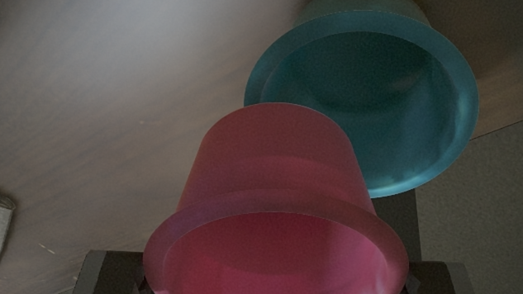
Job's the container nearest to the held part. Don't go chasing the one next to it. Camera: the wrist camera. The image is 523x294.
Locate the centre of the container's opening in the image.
x=354, y=122

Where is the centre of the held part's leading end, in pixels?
x=275, y=161

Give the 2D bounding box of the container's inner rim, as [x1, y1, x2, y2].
[259, 32, 460, 191]

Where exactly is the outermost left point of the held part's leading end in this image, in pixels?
x=198, y=159

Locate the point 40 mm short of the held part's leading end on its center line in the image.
x=274, y=263

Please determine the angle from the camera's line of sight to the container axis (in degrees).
37.6°

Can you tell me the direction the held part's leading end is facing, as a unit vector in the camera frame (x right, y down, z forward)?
[0.03, -0.70, 0.71]

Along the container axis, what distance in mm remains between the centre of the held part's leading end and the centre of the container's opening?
9 mm

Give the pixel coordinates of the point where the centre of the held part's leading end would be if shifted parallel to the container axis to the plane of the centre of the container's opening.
x=279, y=144

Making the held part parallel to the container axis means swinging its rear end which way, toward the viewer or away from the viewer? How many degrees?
toward, 1.7°

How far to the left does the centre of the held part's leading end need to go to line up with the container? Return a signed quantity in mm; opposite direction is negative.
-24

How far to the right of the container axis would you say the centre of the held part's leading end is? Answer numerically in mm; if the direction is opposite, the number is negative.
-24

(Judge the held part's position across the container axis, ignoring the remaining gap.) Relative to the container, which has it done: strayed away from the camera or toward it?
away

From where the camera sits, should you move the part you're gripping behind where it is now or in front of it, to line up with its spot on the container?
In front

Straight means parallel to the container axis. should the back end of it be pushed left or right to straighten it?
left

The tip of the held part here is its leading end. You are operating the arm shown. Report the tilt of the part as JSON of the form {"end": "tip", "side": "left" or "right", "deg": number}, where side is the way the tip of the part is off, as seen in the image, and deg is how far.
{"end": "tip", "side": "left", "deg": 8.1}
